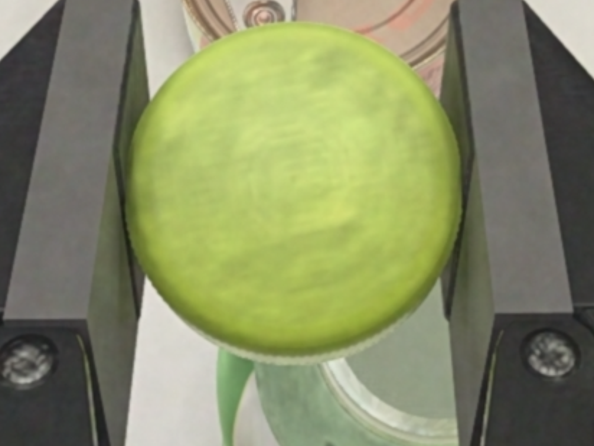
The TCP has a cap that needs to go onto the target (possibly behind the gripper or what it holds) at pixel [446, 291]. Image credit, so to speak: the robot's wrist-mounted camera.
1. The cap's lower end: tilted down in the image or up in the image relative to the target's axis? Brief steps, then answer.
Lower end at [296, 200]
10 mm back along its center line: [294, 182]
If it were straight, that would be at [294, 165]
The difference has a component of 17.2 px down in the image
At about 10.69 px/mm, that's 17.2 / 10.69 = 1.6 mm
Its tail end leans asin(1.6 / 10) = 9° that way, so its lower end points up in the image
So: up

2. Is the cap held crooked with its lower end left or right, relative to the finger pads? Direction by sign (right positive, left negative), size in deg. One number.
+1

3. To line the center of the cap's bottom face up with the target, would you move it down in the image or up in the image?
down

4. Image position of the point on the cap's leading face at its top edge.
[302, 45]

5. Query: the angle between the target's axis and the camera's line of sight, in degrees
15

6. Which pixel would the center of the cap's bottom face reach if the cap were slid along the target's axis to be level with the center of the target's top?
[301, 279]
